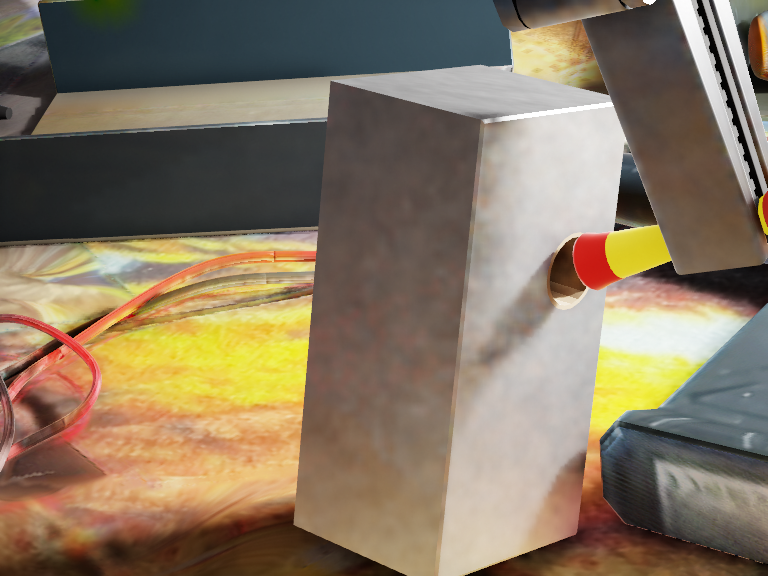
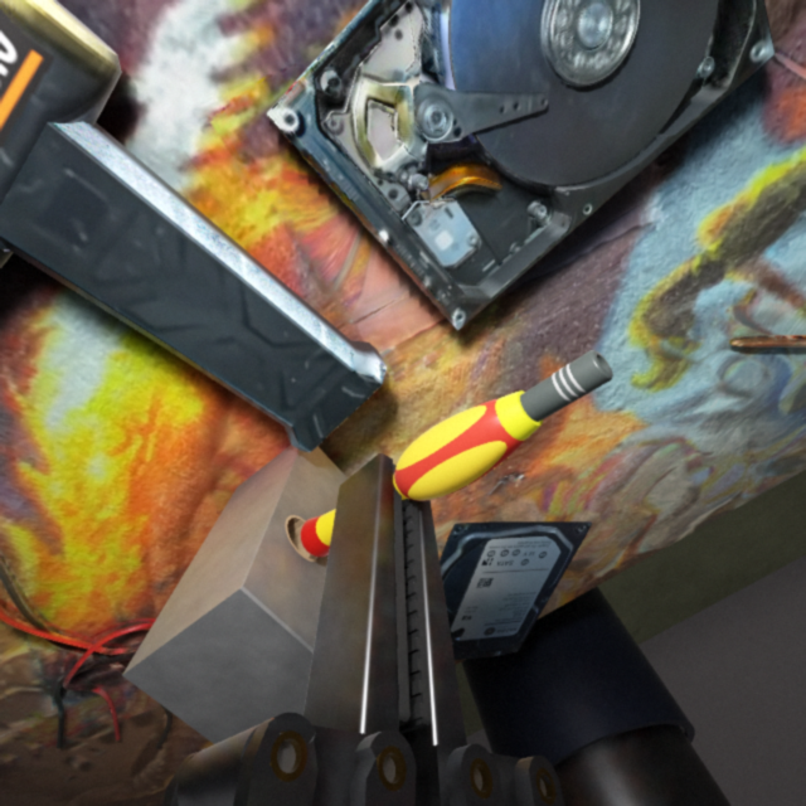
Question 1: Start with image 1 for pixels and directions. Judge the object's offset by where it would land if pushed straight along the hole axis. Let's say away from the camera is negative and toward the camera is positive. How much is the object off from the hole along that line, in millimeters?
+2.3 mm

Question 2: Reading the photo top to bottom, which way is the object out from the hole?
Toward the top

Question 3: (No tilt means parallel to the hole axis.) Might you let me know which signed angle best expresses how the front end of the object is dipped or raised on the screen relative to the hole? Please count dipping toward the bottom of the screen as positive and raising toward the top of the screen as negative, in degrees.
+27°

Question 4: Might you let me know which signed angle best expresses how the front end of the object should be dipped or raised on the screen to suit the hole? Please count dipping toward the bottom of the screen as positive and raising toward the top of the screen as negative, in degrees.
-27°
